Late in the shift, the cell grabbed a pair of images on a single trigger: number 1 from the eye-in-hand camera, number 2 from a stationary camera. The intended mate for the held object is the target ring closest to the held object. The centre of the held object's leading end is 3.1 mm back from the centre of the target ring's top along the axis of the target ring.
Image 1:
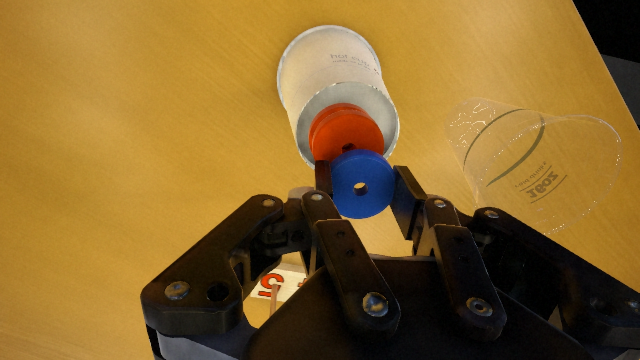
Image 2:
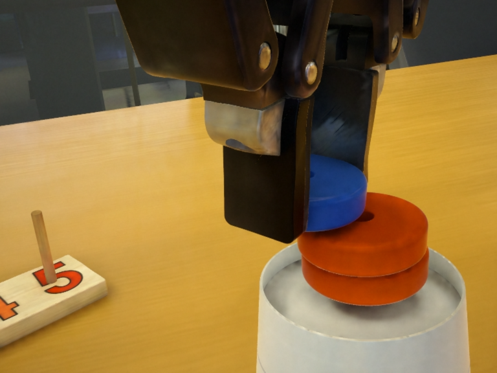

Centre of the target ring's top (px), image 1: [349, 150]
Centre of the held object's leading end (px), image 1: [358, 180]
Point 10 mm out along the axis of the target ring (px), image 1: [351, 159]
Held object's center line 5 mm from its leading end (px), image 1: [359, 185]
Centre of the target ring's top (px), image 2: [360, 215]
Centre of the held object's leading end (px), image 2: [300, 204]
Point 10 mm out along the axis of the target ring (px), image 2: [360, 183]
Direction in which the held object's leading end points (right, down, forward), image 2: [-0.01, 0.92, 0.39]
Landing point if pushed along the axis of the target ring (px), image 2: [300, 213]
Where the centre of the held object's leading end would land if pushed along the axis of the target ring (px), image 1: [357, 177]
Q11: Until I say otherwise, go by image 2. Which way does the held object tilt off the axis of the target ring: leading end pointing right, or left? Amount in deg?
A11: 5° left
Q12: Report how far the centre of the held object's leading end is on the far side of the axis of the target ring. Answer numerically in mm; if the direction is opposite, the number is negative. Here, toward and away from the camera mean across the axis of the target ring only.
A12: 1.5
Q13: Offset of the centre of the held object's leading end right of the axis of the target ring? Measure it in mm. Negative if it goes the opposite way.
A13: -17.4
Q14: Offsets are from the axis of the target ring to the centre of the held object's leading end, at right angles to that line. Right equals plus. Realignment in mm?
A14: 17.4 mm
